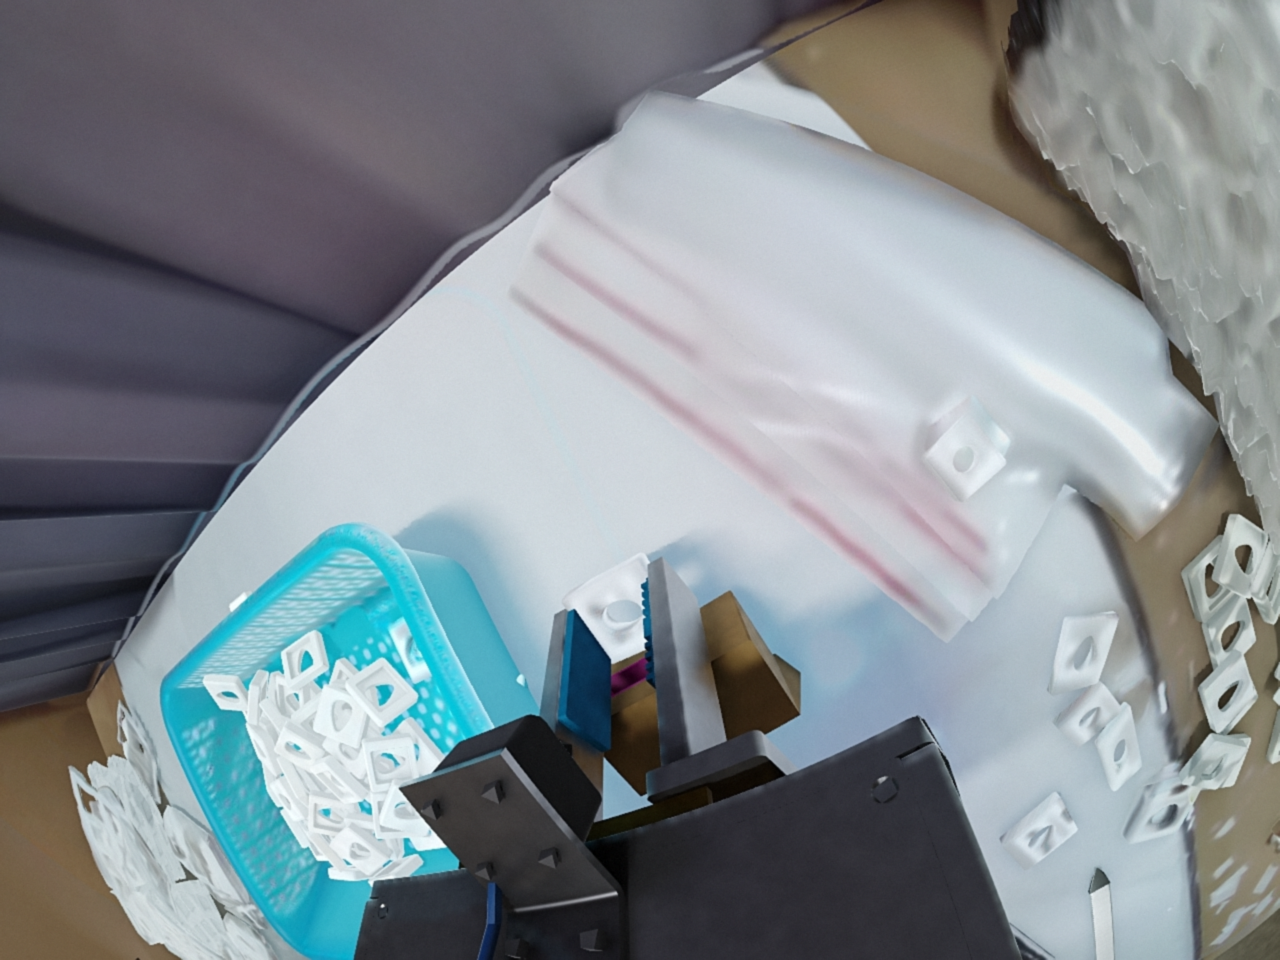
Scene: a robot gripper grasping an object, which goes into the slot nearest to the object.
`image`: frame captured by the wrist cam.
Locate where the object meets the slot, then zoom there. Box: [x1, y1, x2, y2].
[550, 540, 750, 740]
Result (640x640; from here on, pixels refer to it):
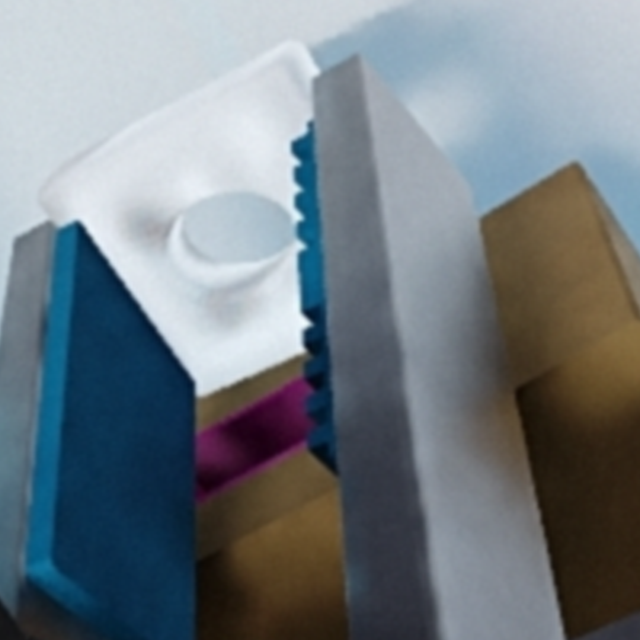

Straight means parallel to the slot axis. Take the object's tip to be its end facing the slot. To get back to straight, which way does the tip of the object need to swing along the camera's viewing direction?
Away from the camera

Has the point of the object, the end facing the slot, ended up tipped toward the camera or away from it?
Toward the camera

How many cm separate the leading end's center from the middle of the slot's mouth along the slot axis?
0.6 cm

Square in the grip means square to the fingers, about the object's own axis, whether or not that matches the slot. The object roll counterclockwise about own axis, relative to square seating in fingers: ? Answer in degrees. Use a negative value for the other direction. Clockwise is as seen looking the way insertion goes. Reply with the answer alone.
-5

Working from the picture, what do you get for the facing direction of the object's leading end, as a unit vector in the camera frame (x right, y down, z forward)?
[0.54, 0.84, 0.10]

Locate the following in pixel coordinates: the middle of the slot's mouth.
(313, 404)

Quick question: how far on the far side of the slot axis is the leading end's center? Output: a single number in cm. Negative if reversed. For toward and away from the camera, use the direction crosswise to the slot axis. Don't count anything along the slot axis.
0.0

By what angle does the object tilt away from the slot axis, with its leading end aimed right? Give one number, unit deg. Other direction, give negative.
-1

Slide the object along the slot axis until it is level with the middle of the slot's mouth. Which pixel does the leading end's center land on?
(344, 379)

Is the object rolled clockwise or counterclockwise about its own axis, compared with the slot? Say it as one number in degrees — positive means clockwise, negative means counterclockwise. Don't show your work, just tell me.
14

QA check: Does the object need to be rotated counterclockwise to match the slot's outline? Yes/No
Yes

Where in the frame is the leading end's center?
(313, 337)

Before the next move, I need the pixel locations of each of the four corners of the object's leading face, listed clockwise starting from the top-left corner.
(211, 369), (436, 267), (425, 300), (193, 403)
